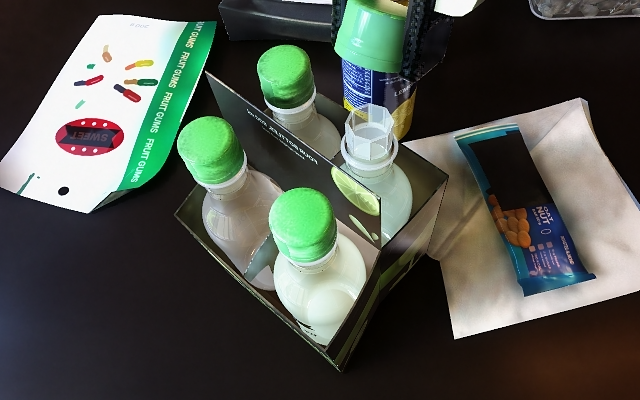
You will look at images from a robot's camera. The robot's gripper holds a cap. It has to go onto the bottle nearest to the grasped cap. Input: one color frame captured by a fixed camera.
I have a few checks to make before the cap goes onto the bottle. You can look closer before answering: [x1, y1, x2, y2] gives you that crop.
[270, 0, 500, 230]
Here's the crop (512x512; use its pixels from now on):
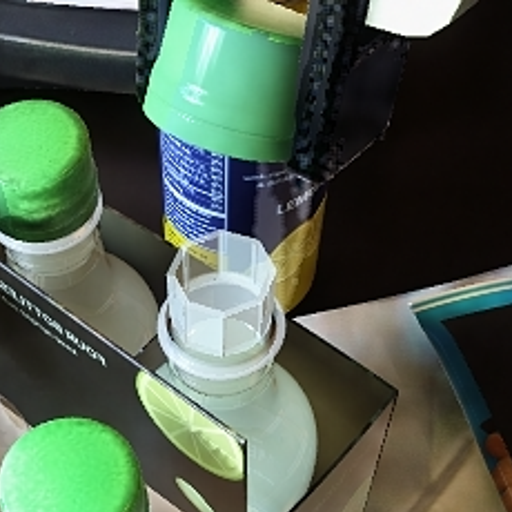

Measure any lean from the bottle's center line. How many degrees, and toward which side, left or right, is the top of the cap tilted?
17 degrees, right

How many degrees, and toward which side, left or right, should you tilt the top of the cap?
17 degrees, left

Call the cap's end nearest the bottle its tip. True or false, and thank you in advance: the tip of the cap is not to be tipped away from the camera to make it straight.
False

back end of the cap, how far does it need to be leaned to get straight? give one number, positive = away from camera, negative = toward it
-28°

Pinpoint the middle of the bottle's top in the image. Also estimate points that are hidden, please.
x=221, y=272

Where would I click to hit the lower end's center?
x=222, y=128

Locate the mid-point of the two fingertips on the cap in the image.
x=262, y=118

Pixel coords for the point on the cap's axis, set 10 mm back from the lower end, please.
x=241, y=64

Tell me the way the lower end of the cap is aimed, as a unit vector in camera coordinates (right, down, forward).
[-0.23, 0.78, 0.58]

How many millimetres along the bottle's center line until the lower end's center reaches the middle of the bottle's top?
36.4 mm

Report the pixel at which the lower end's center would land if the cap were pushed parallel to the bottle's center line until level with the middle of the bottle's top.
x=221, y=270

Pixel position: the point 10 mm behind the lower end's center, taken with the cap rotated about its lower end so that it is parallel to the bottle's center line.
x=222, y=78

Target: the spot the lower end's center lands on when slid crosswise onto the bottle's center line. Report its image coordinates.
x=222, y=130

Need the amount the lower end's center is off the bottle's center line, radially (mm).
0.5
